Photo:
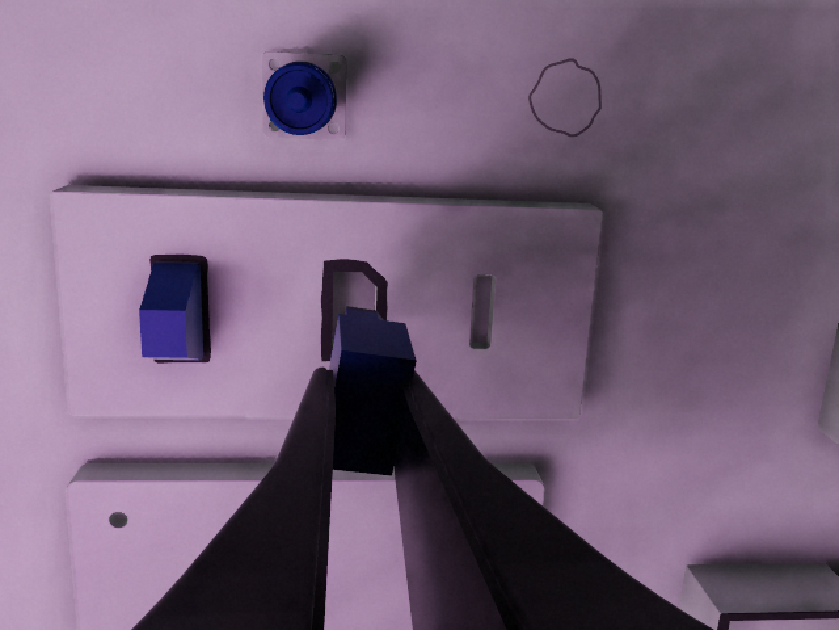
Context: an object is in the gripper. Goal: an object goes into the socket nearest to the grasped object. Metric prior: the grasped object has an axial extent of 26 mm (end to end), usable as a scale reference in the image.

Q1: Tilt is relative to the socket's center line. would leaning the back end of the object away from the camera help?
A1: no
